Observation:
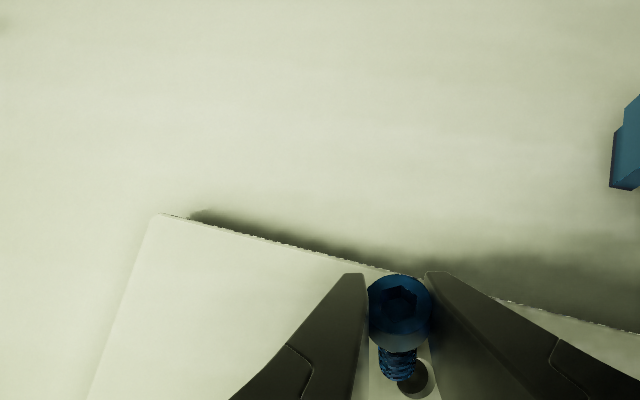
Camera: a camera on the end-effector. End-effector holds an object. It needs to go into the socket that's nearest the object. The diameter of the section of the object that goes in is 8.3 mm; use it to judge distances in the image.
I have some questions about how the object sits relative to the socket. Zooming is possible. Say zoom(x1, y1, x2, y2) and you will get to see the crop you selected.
zoom(340, 270, 470, 400)
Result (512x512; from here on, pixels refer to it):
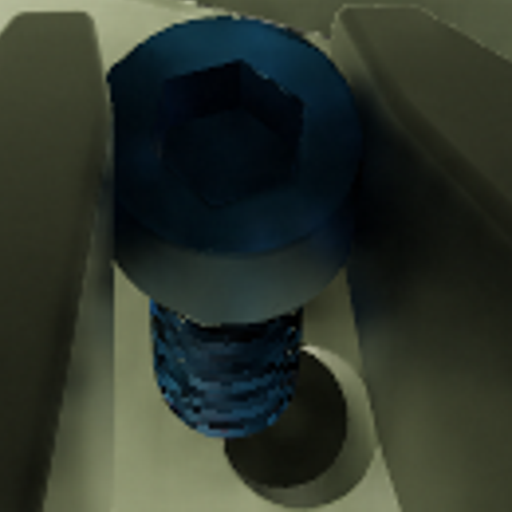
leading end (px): (225, 367)
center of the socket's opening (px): (299, 425)
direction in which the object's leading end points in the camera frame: [0.11, 0.63, 0.77]
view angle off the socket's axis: 6°
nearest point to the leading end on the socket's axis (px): (305, 429)
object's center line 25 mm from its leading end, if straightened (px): (259, 380)
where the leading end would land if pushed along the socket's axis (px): (221, 366)
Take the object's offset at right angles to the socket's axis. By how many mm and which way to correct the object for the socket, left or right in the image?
4 mm right
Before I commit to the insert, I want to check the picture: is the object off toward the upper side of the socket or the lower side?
It's off toward the upper side in the picture.
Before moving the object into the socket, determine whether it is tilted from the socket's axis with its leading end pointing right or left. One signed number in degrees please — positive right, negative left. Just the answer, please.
2
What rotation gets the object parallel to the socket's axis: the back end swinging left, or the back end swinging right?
right
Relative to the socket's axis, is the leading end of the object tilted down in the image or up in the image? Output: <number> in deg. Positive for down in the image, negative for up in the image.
24
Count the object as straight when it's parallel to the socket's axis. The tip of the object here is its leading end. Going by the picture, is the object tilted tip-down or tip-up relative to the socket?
tip-down
